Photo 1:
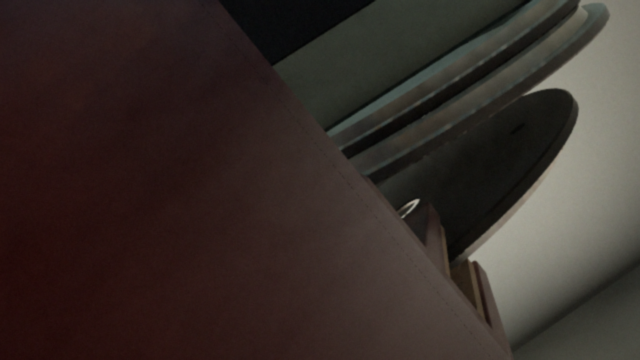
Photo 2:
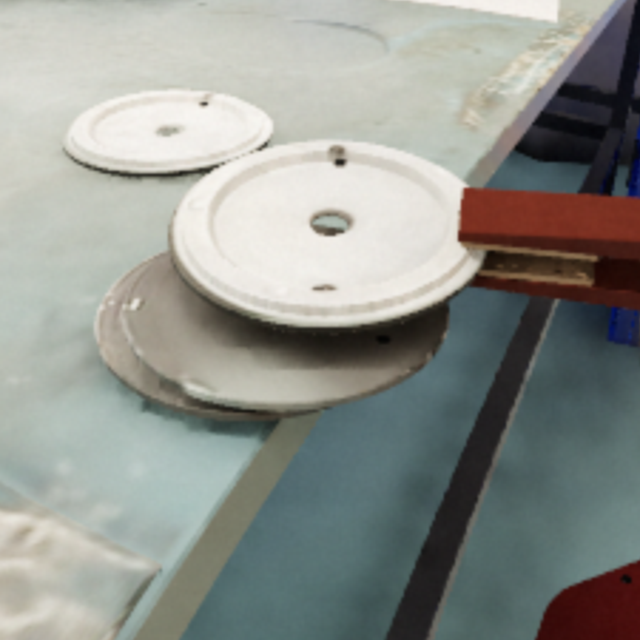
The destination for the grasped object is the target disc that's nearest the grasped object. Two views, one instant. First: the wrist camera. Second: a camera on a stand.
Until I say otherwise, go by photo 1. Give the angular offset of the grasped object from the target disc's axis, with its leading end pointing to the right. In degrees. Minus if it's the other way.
-7
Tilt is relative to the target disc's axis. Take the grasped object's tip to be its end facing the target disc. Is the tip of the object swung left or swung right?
It's swung left.
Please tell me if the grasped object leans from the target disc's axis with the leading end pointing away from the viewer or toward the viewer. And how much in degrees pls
0°
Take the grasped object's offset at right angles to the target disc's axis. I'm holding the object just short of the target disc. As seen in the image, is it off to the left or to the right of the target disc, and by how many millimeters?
To the left, 17.3 mm
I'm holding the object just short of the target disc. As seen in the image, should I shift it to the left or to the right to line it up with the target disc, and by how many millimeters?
To the right, 17.3 mm
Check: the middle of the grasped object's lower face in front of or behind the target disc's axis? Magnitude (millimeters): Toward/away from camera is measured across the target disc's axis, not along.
in front, 7.7 mm
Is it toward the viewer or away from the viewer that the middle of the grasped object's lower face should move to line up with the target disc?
away
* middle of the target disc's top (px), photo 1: (427, 118)
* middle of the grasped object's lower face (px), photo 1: (400, 212)
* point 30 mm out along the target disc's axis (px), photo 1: (489, 220)
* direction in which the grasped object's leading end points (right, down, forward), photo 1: [-0.63, -0.77, -0.12]
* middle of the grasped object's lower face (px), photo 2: (329, 227)
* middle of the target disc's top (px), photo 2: (285, 298)
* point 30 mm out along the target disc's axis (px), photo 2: (287, 200)
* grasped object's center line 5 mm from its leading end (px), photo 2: (329, 213)
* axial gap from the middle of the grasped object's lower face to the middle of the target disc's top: 14.9 mm
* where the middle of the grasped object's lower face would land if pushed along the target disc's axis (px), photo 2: (327, 272)
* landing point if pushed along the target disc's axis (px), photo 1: (367, 160)
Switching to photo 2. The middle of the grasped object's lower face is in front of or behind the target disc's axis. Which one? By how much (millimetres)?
behind, 14.4 mm
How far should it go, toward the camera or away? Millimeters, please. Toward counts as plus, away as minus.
+14.4 mm
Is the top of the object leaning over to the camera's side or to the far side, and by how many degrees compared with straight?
To the camera's side, 7 degrees.
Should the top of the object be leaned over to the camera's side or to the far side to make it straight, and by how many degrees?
To the far side, 7 degrees.
